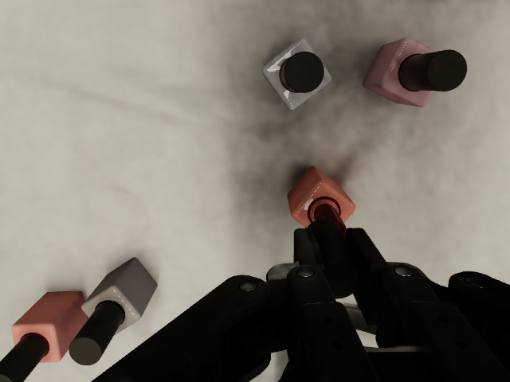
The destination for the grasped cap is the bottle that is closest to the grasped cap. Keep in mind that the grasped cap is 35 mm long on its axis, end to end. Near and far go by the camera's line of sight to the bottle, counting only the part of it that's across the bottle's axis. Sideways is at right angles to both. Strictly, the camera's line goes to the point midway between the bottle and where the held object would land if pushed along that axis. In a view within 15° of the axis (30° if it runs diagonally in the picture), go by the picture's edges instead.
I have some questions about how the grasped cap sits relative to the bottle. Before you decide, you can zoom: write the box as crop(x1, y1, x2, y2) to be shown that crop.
crop(280, 180, 390, 290)
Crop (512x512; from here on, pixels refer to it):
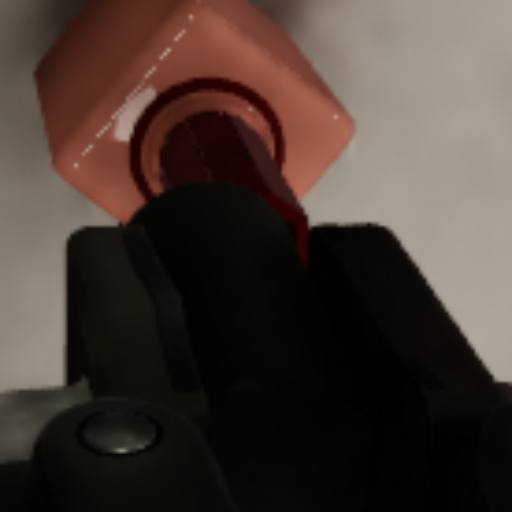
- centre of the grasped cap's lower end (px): x=202, y=259
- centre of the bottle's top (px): x=252, y=249
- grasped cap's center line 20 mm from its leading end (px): x=239, y=370
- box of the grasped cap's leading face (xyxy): [114, 179, 291, 337]
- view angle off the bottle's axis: 23°
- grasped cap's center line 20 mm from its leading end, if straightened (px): x=236, y=344
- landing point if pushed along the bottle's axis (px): x=185, y=215
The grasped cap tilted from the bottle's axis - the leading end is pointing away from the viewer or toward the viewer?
toward
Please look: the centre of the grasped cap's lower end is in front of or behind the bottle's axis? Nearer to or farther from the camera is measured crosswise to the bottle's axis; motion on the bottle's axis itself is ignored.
in front
